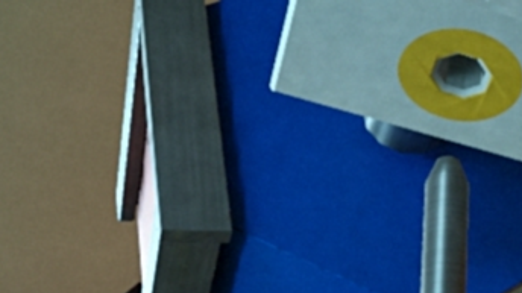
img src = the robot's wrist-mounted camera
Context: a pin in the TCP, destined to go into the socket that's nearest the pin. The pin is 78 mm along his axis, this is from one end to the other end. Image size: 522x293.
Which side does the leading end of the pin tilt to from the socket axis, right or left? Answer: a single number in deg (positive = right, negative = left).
-4
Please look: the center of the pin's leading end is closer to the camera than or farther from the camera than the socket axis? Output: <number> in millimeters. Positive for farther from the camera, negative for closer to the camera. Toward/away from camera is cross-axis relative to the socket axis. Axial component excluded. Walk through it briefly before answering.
Leading end at (448, 160), socket at (460, 77)
Gap along the axis ≈ 29.9 mm
Pushed straight in, it lands at (461, 48)
Its miss has a component of 28.7 px closer to the camera
Scale that way ≈ 3.66 px/mm
Offset = 28.7 / 3.66 = 7.8 mm
Final answer: -7.8
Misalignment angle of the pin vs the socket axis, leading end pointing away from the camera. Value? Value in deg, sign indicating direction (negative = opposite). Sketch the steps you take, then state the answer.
If it were straight, the pin would be seen about 48° from end-on
It's seen about 64° from end-on
Its tail end leans 64 - 48 = 16° farther from the camera, so its leading end points closer to the camera
Final answer: -16
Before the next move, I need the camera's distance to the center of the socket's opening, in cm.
24.4 cm
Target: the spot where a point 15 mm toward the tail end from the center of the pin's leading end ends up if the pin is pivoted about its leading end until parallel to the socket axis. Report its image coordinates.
(441, 223)
